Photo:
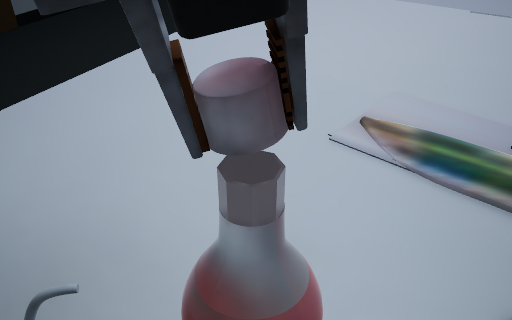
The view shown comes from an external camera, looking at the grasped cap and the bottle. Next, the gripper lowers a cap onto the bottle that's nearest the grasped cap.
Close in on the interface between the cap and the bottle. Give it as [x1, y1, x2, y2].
[140, 50, 310, 220]
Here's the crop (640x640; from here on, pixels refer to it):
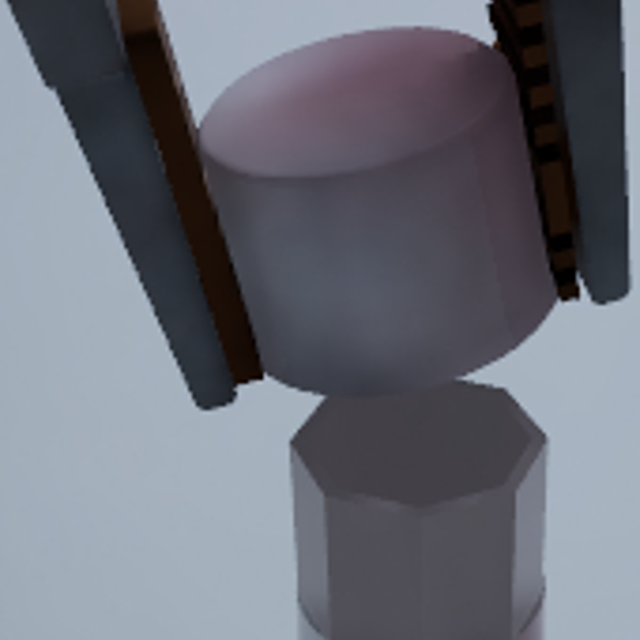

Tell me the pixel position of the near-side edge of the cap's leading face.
(402, 393)

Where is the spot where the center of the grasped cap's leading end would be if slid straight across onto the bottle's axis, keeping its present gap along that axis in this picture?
(418, 365)

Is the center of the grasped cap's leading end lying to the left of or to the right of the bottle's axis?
Left

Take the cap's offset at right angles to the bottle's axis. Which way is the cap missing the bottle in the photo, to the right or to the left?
It's missing it to the left.

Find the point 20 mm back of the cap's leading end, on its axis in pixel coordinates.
(357, 118)

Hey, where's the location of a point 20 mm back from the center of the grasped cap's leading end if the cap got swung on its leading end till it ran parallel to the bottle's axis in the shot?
(397, 111)

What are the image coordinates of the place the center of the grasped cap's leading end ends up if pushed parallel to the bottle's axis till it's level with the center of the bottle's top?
(402, 372)

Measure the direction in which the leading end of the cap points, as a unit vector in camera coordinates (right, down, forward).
[0.19, 0.79, 0.58]

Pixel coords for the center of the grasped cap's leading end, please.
(400, 300)

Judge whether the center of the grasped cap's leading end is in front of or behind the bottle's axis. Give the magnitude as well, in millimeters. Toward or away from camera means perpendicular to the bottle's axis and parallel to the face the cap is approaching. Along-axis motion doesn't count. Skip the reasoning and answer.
Behind, 11.9 mm

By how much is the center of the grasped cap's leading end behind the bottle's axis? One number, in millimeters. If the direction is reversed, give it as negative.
11.9

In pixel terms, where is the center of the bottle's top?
(419, 439)

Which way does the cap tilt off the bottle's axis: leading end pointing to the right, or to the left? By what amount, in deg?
Right, 10.5°

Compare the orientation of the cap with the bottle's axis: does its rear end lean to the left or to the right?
Left
